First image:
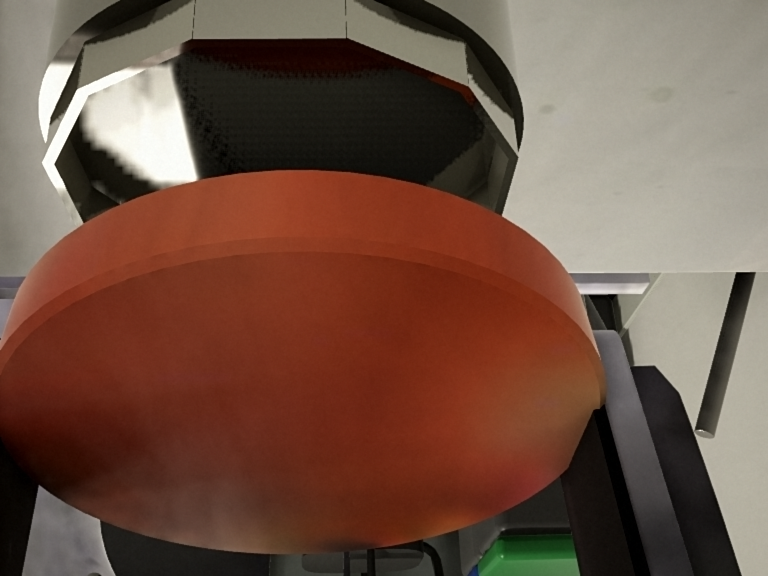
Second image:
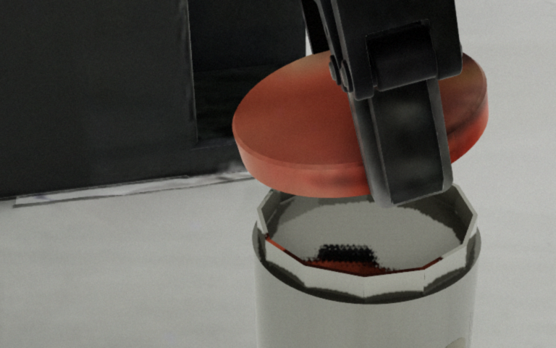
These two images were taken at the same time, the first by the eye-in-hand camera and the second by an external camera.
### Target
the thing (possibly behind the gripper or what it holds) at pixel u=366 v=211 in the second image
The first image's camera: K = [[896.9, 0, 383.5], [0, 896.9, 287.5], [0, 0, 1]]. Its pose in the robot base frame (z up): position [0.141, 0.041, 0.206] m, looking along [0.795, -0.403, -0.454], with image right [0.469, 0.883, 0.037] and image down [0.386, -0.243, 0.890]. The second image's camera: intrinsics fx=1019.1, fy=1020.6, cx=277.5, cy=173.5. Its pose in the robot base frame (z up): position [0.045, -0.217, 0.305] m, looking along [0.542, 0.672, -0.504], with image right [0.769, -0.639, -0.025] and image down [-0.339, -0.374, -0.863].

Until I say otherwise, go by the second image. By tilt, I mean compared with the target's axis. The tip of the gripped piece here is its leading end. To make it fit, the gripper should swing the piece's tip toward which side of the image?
Left
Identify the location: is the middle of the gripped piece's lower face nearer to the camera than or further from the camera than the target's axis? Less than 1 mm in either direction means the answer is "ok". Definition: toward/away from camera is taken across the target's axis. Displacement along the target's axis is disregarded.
further
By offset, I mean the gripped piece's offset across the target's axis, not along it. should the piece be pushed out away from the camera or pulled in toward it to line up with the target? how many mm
pulled in toward the camera, 2.5 mm
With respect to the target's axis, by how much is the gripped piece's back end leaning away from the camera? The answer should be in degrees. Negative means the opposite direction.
-2
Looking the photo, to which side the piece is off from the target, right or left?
Left
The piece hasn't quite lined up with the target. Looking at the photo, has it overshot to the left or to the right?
It has overshot to the left.
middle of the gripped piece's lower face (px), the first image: (305, 372)
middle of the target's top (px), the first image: (287, 195)
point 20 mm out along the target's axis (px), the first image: (285, 315)
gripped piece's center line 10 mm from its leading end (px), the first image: (305, 437)
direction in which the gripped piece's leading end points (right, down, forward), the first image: [-0.05, -0.79, 0.62]
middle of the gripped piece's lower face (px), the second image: (362, 126)
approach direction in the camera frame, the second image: [0.03, 0.86, 0.50]
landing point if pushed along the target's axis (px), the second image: (360, 207)
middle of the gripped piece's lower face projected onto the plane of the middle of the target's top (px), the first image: (306, 191)
